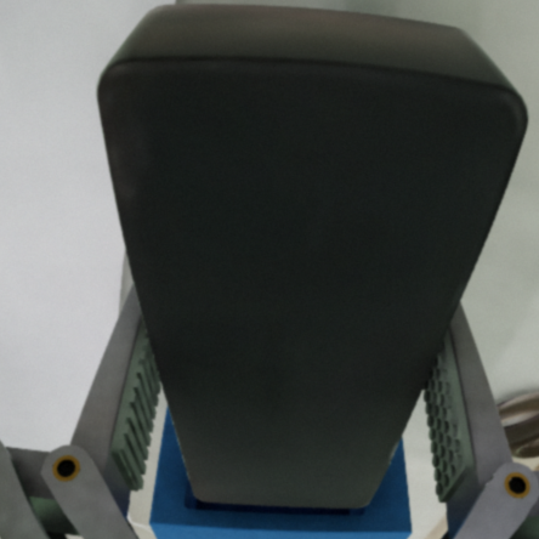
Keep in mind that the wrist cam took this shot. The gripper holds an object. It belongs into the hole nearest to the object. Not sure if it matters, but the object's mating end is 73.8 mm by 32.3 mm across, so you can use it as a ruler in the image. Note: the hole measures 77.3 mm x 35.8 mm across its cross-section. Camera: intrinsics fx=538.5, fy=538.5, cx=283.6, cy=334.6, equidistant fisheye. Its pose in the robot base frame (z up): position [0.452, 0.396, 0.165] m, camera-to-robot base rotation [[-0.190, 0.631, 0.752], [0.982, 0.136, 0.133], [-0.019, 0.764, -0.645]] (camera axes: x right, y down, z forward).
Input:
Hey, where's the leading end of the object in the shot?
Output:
[282, 473]
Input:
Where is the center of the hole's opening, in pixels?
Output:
[275, 475]
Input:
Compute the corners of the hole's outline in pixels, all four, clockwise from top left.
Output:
[192, 435], [361, 442], [365, 515], [183, 508]
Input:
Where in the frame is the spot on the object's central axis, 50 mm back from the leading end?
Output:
[287, 416]
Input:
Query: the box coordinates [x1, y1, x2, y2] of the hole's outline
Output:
[183, 435, 365, 515]
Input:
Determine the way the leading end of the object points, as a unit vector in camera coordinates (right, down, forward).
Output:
[-0.04, 0.62, 0.78]
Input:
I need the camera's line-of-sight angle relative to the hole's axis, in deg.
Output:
25.2°
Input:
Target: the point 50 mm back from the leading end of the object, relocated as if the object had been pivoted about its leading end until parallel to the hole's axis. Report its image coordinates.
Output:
[289, 413]
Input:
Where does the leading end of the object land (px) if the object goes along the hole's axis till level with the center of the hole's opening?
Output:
[282, 476]
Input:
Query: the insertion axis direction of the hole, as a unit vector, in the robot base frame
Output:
[0.99, 0.14, 0.00]
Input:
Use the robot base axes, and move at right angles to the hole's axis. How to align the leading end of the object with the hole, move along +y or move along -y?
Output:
-y
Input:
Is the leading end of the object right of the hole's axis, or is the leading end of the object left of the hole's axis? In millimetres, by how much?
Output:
right, 3 mm
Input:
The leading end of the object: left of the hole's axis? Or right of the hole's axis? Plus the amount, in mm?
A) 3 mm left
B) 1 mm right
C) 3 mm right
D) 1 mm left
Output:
C
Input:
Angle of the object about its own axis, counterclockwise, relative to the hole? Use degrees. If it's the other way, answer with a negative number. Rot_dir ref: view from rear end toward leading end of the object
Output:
-0.5
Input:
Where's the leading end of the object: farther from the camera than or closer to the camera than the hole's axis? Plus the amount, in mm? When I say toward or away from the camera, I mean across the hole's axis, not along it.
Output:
0 mm
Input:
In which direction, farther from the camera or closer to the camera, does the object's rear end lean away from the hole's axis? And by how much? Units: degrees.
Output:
closer, 1.6°
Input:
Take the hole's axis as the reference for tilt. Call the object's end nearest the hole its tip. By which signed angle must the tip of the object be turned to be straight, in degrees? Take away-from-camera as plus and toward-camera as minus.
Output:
-1.6°
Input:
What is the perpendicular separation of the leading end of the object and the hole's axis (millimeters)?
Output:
3 mm
